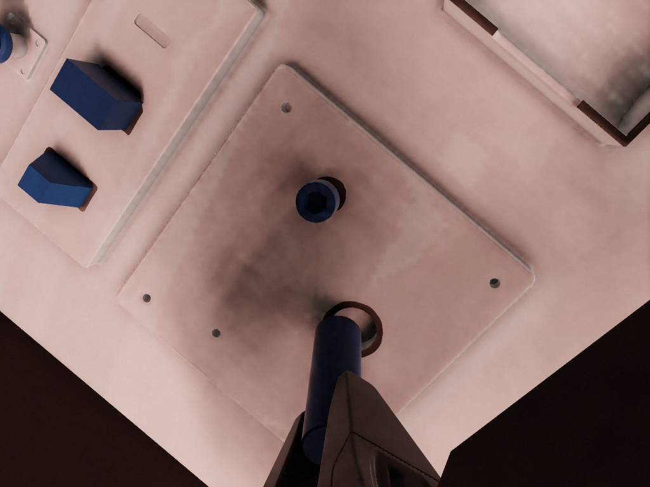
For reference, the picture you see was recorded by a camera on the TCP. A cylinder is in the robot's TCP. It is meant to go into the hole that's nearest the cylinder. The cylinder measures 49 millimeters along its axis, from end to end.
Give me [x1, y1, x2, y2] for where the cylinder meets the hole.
[290, 250, 440, 400]
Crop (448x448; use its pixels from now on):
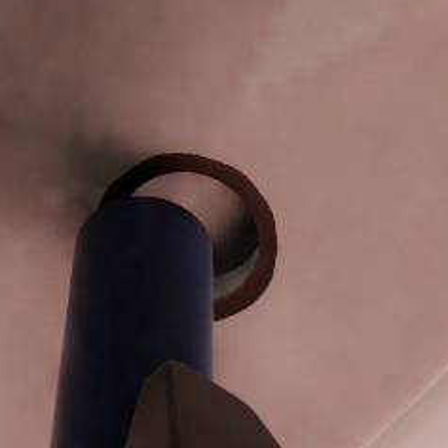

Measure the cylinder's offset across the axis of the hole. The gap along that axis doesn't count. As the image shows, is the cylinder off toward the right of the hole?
No

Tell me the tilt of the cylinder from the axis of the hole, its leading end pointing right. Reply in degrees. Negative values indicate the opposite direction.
-11

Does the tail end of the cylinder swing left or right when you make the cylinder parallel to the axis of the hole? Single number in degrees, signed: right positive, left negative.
-11

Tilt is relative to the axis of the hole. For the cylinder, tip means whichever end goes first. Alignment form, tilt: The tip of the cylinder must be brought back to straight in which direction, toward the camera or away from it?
The tip must be brought back 10° away from the camera.

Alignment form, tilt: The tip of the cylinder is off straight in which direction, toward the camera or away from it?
The tip is off straight by 10° toward the camera.
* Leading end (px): (143, 250)
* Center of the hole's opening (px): (187, 239)
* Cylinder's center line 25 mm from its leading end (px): (134, 399)
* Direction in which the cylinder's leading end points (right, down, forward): [0.06, -0.45, 0.89]
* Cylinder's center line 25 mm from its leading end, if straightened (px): (102, 348)
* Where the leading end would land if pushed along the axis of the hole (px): (151, 232)
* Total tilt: 15 degrees
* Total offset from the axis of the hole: 4.4 mm
